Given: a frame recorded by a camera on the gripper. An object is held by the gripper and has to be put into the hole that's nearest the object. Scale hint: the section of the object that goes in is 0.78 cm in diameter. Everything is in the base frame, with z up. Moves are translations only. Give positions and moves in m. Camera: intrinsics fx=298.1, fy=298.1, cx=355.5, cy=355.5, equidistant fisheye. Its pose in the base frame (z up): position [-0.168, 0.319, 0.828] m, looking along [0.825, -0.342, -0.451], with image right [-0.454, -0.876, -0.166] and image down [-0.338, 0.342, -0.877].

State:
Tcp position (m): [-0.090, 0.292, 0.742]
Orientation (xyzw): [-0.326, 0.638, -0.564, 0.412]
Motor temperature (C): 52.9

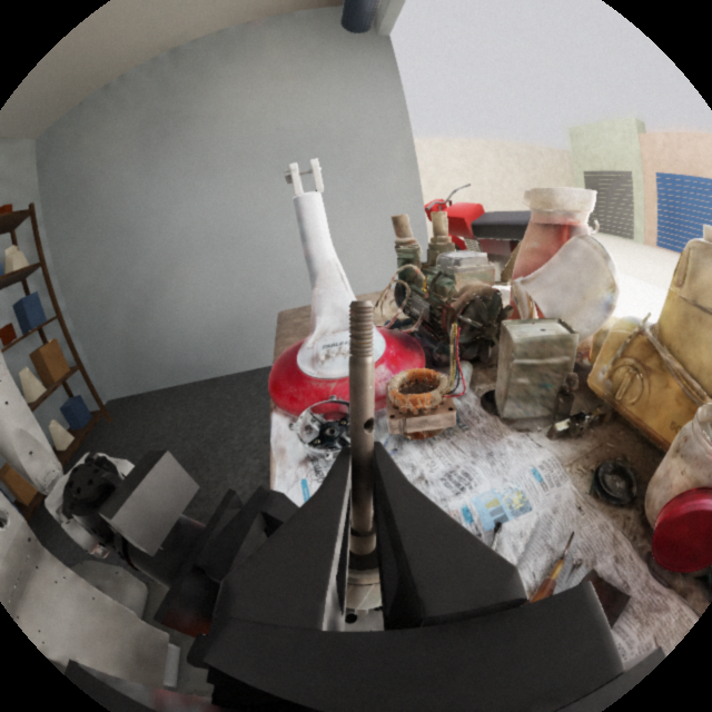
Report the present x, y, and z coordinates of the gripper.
[-0.090, 0.292, 0.742]
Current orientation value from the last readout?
[-0.326, 0.638, -0.564, 0.412]
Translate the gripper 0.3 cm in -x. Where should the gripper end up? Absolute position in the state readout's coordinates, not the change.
[-0.093, 0.292, 0.742]
